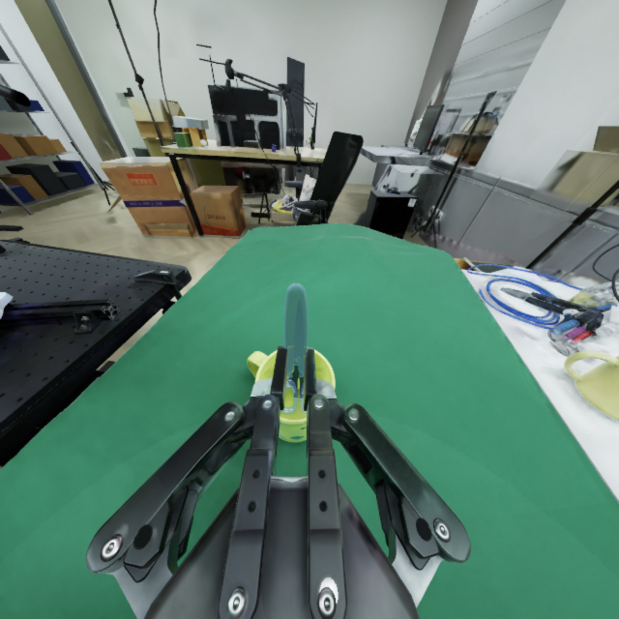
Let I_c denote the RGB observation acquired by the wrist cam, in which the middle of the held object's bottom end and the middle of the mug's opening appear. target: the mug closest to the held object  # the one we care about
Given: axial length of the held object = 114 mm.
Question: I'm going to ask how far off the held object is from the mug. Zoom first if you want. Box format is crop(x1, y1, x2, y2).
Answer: crop(210, 310, 380, 480)
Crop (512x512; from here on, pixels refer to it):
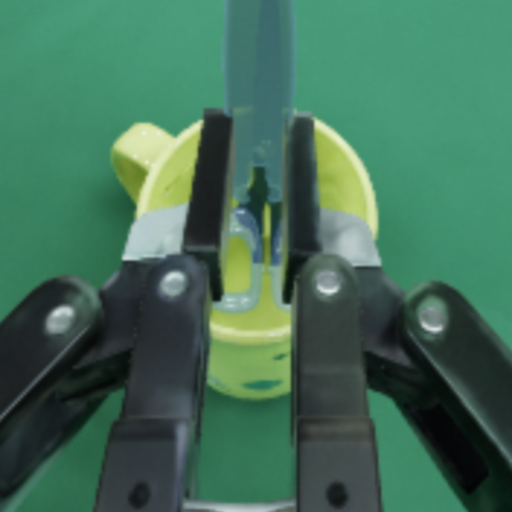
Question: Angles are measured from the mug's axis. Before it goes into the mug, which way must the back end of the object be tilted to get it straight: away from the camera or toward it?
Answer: The back end must be tilted 4° away from the camera.
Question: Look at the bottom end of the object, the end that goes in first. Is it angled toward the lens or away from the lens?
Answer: away
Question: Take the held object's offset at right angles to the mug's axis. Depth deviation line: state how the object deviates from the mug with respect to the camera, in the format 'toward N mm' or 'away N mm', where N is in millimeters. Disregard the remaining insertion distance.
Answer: toward 8 mm
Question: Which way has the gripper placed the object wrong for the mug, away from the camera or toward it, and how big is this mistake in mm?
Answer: Toward the camera, 8 mm.
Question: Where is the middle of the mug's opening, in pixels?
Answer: (257, 205)
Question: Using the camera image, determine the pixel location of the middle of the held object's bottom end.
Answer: (258, 193)
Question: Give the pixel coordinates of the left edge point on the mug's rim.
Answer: (144, 210)
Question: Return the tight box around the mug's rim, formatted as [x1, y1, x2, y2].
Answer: [143, 111, 369, 330]
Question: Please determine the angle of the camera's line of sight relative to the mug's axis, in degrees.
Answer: 24
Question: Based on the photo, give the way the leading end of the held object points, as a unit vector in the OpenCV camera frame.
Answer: [-0.06, 0.65, 0.76]
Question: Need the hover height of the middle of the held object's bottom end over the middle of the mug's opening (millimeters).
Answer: 26
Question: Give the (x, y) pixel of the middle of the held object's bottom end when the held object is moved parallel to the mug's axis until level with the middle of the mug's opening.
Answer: (259, 228)
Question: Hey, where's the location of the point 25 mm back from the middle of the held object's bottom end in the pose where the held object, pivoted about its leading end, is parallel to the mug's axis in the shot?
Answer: (258, 153)
